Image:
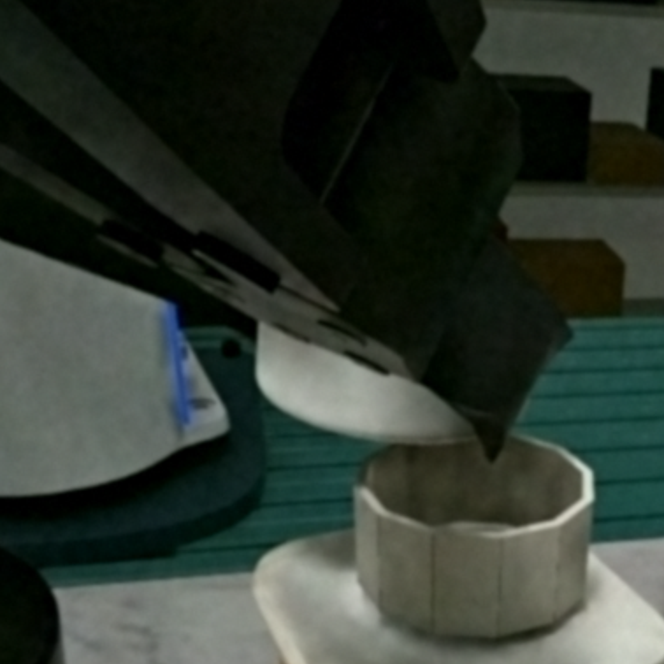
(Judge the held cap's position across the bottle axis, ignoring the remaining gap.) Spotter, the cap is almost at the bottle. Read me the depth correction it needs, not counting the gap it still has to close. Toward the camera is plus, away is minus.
+13.9 mm
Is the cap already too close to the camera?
No
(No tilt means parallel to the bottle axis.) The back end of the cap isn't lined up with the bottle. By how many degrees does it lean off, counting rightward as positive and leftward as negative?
+5°
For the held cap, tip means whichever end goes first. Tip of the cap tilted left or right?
Left
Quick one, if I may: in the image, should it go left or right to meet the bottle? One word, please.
right
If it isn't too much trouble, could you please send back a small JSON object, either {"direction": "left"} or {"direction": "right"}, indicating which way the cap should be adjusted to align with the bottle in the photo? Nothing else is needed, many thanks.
{"direction": "right"}
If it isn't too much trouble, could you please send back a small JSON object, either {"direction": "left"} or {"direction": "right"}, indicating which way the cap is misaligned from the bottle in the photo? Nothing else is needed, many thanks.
{"direction": "left"}
